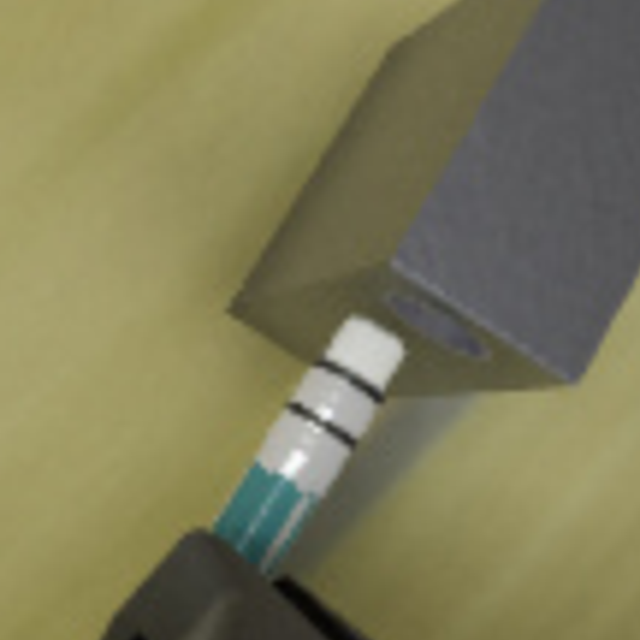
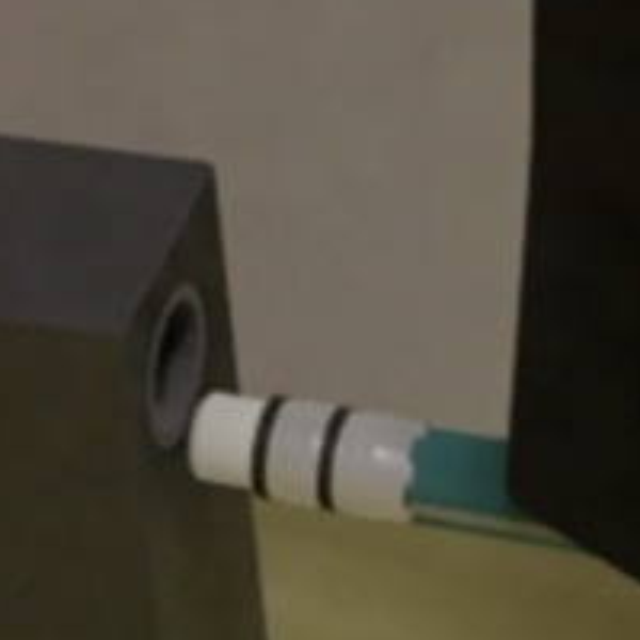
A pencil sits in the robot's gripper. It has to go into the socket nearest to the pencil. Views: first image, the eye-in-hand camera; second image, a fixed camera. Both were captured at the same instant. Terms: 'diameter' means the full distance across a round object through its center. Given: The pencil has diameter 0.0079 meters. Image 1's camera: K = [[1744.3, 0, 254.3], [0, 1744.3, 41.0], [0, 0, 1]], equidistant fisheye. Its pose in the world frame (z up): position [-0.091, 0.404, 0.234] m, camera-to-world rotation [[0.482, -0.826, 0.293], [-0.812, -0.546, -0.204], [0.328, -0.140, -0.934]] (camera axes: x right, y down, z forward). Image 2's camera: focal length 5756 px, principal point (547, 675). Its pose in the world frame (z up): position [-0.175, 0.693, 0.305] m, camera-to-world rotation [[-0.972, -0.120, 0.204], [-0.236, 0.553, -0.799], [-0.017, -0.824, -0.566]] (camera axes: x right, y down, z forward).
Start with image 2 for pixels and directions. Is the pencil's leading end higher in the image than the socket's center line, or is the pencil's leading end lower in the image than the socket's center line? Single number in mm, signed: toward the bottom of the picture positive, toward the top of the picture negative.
+5

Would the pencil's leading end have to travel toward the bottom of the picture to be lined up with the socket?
No

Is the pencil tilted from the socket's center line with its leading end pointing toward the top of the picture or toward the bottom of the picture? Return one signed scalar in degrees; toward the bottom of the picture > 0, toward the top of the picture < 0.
-2

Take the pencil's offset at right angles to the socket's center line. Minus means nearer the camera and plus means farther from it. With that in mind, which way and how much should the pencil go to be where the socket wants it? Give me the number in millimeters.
+1 mm

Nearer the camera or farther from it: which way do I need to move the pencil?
Farther from it.
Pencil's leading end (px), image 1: (378, 331)
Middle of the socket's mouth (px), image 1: (437, 326)
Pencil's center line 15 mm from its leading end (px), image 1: (298, 461)
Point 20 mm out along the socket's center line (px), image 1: (332, 502)
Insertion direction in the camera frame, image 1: [0.52, -0.80, 0.30]
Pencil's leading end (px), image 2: (200, 434)
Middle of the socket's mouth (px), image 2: (176, 365)
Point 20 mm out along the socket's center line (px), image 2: (430, 401)
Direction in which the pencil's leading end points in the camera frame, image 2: [-0.96, -0.18, 0.21]
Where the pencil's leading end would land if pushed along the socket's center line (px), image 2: (162, 429)
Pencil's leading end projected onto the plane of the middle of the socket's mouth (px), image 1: (394, 305)
